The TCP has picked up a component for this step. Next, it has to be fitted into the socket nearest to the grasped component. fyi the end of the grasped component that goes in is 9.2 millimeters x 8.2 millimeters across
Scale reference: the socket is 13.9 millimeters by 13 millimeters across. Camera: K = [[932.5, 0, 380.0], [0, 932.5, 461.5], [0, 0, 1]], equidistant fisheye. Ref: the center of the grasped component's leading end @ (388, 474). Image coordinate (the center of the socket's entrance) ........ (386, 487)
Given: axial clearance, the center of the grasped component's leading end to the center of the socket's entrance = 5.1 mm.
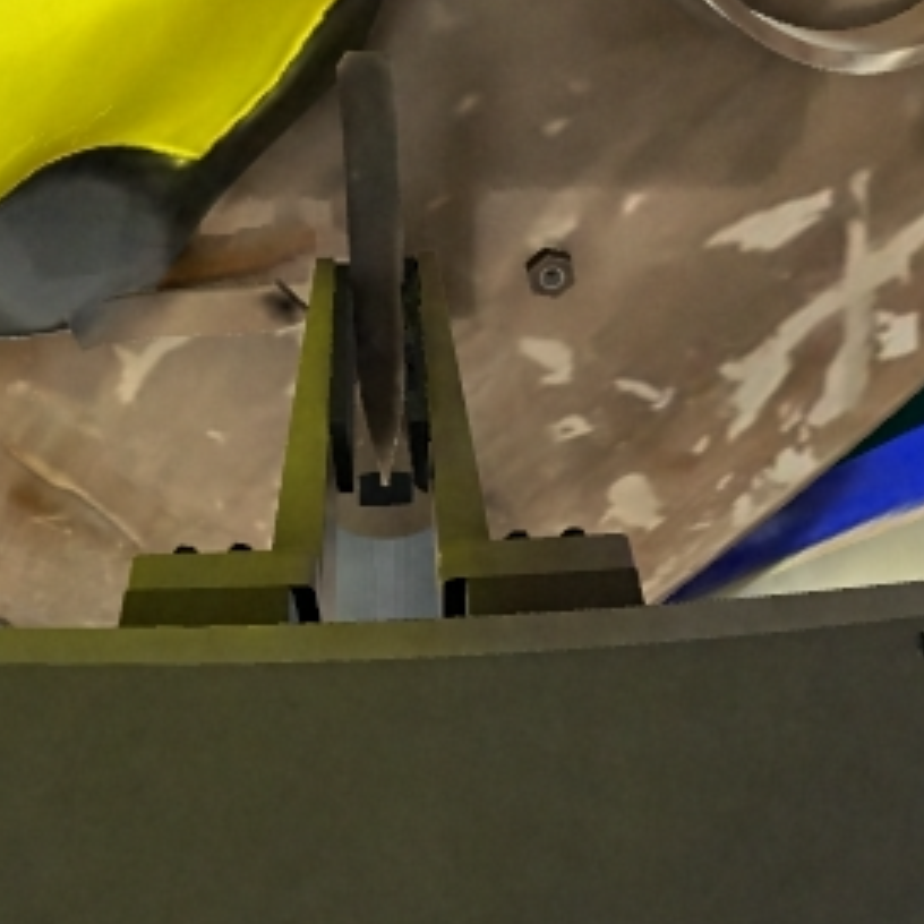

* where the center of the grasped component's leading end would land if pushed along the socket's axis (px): (388, 488)
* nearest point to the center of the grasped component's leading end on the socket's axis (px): (385, 473)

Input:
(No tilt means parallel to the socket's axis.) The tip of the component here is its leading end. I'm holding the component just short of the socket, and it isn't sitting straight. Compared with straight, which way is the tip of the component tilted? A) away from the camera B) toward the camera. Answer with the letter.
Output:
A

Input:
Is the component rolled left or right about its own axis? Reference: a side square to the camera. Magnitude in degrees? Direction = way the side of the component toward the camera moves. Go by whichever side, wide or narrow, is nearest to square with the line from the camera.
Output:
Hard to tell from this view: probably between 27° left and 5° right. I'd look again from closer, or from another side.

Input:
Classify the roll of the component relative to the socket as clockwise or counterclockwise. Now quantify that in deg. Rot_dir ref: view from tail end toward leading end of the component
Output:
Can't tell exactly from this view: probably between 38° clockwise and 6° clockwise. I'd look again from closer, or from another side.

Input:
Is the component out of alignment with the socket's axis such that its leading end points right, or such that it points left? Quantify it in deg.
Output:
1° right

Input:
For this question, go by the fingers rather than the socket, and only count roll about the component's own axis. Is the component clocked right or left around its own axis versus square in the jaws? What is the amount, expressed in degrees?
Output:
Can't tell exactly from this view: probably between 18° left and 14° right. A closer look or another angle would help.
